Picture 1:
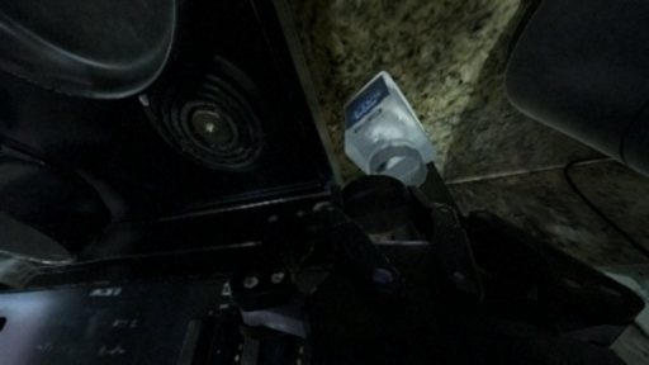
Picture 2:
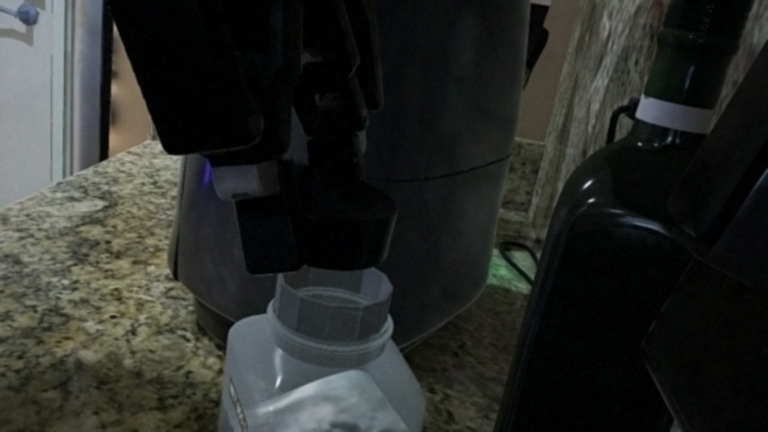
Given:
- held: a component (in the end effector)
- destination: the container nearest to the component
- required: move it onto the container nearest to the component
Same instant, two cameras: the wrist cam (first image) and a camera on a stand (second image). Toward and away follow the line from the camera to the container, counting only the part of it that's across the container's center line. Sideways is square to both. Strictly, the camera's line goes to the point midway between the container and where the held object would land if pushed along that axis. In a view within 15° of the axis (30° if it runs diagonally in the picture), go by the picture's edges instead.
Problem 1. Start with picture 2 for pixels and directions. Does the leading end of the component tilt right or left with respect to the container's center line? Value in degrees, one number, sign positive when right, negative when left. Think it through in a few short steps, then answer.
Leading end at [315, 236]
10 mm back along its center line: [321, 212]
If it were straight, that would be at [319, 212]
The difference has a component of 2.2 px right
At about 2.69 px/mm, that's 2.2 / 2.69 = 0.8 mm
Its tail end leans asin(0.8 / 10) = 5° that way, so its leading end points left
Answer: -5

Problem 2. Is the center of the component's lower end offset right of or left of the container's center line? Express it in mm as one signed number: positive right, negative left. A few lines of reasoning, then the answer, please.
Leading end at [315, 236], container at [336, 278]
Gap along the axis ≈ 27.5 mm
Pushed straight on, it lands at [306, 301]
Its miss has a component of 26.0 px left
Scale that way ≈ 2.44 px/mm
Offset = 26.0 / 2.44 = 10.7 mm
Answer: -10.7

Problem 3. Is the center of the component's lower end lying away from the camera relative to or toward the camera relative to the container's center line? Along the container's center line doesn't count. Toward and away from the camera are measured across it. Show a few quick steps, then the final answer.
Picture 2: leading end at [315, 236], container at [336, 278]
Picture 1: leading end at [372, 197], container at [398, 177]
Let g be the gap along the axis, d the offset away from picture 2's camera, and s the offset to the right in picture 2
s ≈ -10.6 mm
In picture 2 it looks 14.5 mm out along the axis: 0.91 g + 0.42 d + 0.01 s = 14.5
In picture 1 it looks -23.9 mm across the axis (right is positive): 1.0 d - 0.04 s = -23.9
Solving: g = 27.3 mm, d = -24.3 mm
Answer: toward

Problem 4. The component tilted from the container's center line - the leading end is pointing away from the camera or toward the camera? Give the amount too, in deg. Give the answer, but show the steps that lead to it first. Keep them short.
If it were straight, the component would be seen about 68° from end-on
It's seen about 67° from end-on
Its tail end leans 68 - 67 = 1° toward the camera, so its leading end points away from the camera
Answer: 1° away
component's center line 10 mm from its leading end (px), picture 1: [374, 207]
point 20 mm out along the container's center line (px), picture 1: [403, 192]
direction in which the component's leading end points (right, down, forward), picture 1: [0.05, -0.74, 0.68]
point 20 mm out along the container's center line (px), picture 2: [343, 235]
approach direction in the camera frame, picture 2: [-0.17, 0.93, 0.33]
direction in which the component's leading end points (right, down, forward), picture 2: [-0.25, 0.91, 0.33]
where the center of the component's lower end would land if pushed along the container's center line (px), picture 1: [369, 176]
